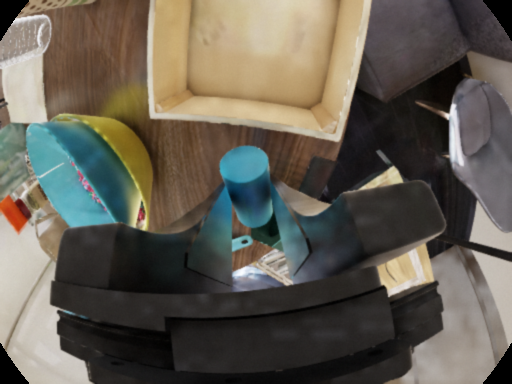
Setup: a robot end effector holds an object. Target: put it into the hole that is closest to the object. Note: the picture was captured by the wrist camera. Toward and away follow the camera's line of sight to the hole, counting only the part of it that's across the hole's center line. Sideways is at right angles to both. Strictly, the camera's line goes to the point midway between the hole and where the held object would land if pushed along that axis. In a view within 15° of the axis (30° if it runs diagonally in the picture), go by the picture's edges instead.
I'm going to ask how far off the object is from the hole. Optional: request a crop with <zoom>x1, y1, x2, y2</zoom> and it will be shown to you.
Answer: <zoom>160, 130, 330, 300</zoom>
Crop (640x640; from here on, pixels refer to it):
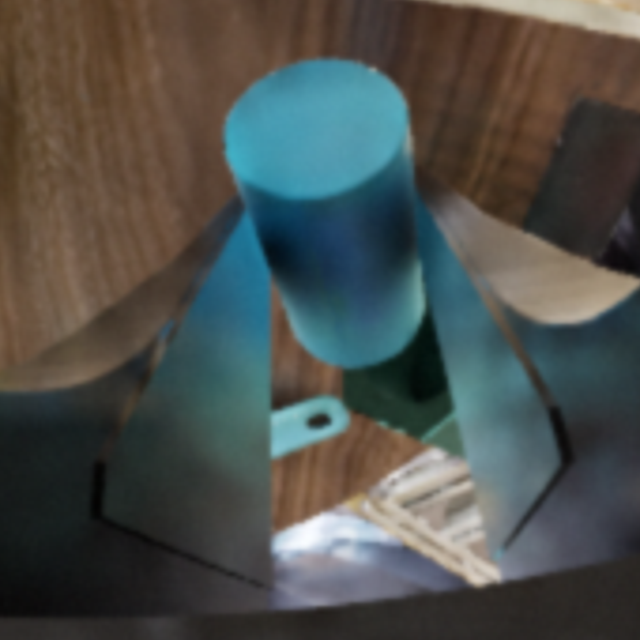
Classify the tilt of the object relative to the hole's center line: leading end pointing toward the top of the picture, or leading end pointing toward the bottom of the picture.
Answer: down
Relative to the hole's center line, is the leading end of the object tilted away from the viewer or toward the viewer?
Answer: away
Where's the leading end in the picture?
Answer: (356, 307)
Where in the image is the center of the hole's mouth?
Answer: (415, 343)
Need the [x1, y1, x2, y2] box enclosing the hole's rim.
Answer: [362, 287, 471, 403]
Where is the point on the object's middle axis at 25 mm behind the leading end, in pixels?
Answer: (342, 244)
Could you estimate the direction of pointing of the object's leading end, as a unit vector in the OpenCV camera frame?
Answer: [0.10, 0.56, 0.82]
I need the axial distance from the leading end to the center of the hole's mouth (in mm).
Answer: 29.6
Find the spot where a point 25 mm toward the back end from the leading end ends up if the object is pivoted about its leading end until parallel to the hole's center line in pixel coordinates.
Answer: (292, 264)
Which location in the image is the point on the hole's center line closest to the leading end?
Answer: (356, 304)
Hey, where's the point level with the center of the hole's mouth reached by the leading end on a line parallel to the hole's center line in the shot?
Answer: (415, 347)
